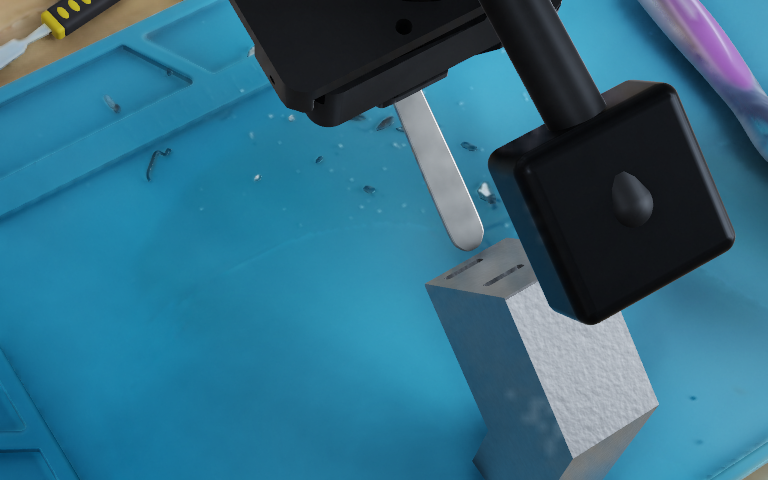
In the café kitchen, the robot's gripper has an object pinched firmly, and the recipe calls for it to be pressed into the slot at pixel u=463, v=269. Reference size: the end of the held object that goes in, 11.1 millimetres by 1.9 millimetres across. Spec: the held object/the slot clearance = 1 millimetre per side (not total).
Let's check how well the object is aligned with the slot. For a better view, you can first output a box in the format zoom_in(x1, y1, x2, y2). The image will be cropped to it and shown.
zoom_in(390, 160, 570, 340)
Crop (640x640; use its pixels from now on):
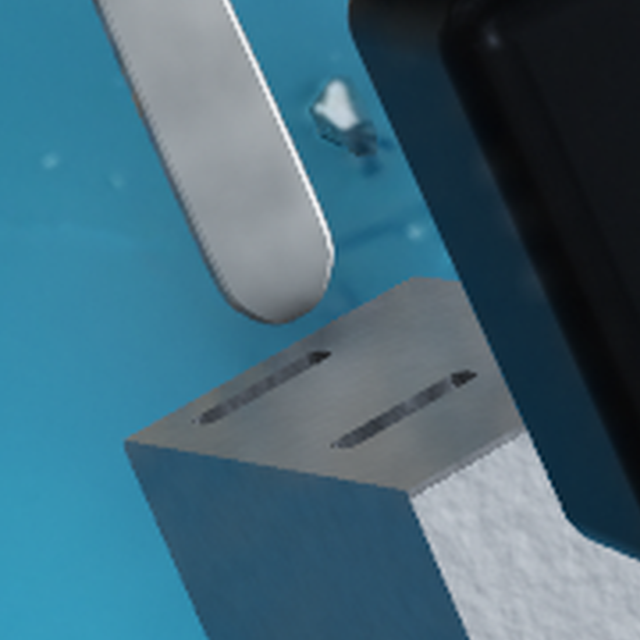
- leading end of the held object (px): (297, 316)
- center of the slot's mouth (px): (261, 387)
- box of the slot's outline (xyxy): [193, 351, 330, 424]
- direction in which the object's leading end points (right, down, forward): [0.40, 0.87, 0.29]
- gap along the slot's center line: 2.2 mm
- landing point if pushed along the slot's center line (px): (308, 339)
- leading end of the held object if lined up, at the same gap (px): (251, 363)
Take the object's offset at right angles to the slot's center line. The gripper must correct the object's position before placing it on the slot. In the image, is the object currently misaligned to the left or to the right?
To the right
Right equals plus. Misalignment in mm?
5.1 mm
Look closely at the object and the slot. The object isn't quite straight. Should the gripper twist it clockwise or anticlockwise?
anticlockwise
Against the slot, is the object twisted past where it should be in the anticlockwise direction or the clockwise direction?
clockwise
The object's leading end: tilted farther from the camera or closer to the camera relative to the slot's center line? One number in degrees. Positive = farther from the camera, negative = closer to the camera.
4
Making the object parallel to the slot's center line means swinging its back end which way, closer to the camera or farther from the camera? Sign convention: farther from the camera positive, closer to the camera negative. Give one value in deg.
4
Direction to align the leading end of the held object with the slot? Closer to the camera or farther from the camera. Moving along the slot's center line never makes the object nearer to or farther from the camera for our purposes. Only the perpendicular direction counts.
closer
